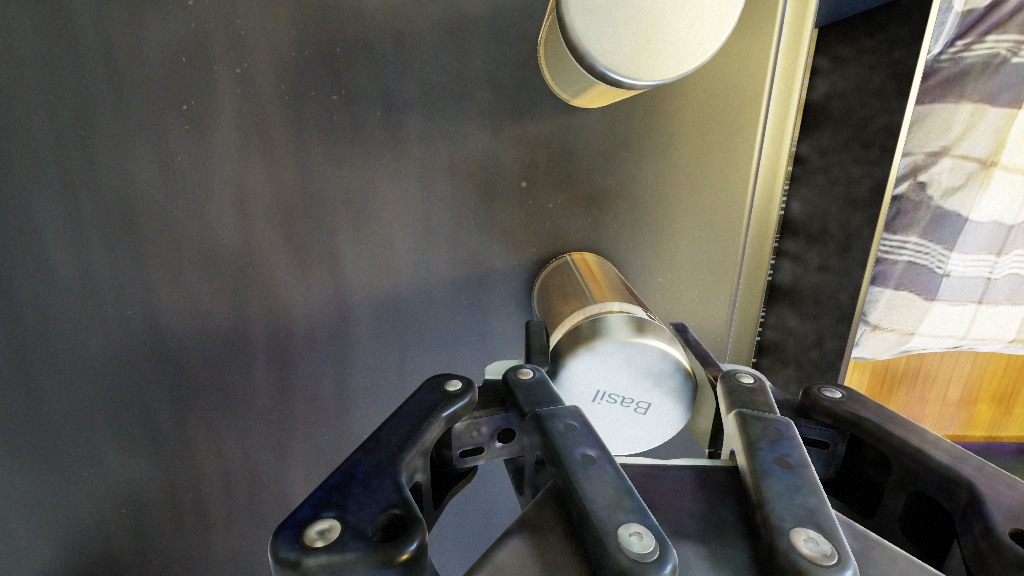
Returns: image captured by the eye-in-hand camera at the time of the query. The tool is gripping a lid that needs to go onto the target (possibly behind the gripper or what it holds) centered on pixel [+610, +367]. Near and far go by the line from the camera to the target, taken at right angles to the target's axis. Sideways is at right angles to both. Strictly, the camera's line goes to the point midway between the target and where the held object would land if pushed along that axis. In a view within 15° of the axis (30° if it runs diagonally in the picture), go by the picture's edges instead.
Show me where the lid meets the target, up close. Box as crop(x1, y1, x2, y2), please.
crop(510, 210, 770, 470)
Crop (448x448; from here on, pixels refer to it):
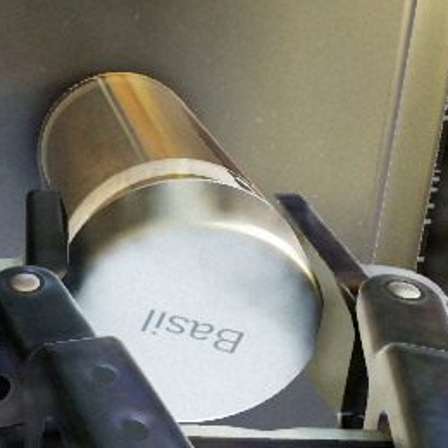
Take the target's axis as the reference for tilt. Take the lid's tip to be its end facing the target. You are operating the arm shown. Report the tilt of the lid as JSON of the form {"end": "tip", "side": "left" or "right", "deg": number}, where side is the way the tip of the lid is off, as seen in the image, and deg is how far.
{"end": "tip", "side": "right", "deg": 6}
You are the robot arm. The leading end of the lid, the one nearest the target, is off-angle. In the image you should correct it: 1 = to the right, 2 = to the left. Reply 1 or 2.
2
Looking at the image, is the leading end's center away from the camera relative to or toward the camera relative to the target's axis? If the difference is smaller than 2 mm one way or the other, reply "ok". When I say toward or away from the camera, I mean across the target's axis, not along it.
ok
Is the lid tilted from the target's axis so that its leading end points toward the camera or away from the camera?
Toward
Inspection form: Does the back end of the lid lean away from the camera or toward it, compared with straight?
The back end leans 8° away from the camera.
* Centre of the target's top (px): [172, 271]
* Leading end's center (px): [178, 280]
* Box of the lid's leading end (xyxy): [58, 177, 301, 371]
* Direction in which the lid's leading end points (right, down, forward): [0.03, -0.46, 0.89]
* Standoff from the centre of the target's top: 4.2 mm
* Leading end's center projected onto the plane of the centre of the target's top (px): [174, 270]
